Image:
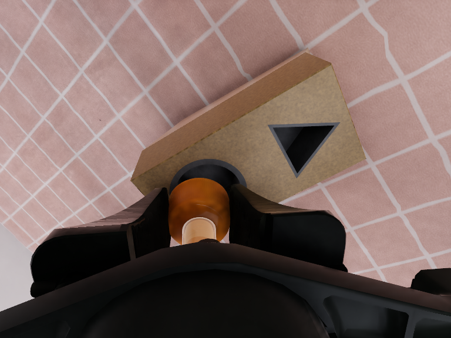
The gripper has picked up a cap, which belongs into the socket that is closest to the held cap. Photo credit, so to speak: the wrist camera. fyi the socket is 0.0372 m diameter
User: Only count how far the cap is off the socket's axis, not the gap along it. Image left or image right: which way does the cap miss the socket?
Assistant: Image left
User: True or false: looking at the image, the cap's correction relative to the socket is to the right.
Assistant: True
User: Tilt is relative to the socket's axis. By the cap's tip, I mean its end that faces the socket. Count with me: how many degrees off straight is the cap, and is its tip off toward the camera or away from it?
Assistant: 3 degrees, away from the camera.
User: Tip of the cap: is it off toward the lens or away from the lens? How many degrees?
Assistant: Away from the lens, 3°
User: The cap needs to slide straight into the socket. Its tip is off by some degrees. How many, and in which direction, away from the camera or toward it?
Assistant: 3 degrees, away from the camera.
